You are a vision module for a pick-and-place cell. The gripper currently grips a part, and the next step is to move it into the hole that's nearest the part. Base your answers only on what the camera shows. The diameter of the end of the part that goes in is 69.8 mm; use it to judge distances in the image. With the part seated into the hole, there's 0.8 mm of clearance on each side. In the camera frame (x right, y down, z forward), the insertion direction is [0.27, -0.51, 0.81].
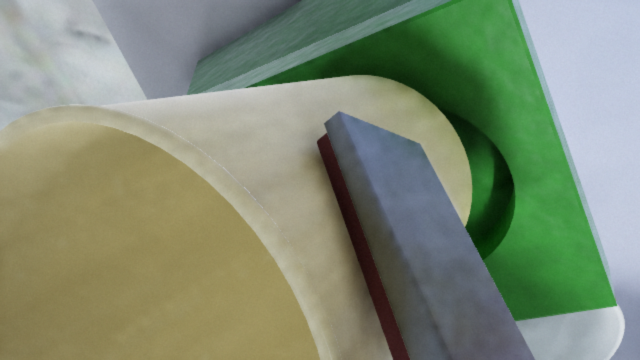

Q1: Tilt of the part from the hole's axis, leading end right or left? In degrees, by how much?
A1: Right, 14°
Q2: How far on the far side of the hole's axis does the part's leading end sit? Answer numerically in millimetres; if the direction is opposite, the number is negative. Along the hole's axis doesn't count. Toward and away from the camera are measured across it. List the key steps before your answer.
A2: Leading end at (365, 182), hole at (404, 198)
Gap along the axis ≈ 10.6 mm
Pushed straight in, it lands at (372, 165)
Its miss has a component of 20.4 px to the near side
Scale that way ≈ 2.48 px/mm
Offset = 20.4 / 2.48 = 8.2 mm
=> -8.2
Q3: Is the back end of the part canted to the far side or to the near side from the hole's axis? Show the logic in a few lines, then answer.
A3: Leading end at (365, 182)
50 mm back along its center line: (287, 237)
If it were straight, that would be at (323, 285)
The difference has a component of 27.2 px to the near side
At about 2.99 px/mm, that's 27.2 / 2.99 = 9.1 mm
Its back end leans asin(9.1 / 50) = 10° that way, so its leading end points to the far side
=> Near side
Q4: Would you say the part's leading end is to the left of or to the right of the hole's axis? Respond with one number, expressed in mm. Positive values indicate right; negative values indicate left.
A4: -13.8
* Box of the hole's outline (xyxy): [304, 101, 514, 279]
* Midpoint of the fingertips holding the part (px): (228, 253)
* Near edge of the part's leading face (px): (402, 82)
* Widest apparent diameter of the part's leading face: 214 px
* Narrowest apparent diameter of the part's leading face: 189 px
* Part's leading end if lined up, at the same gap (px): (399, 215)
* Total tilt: 18°
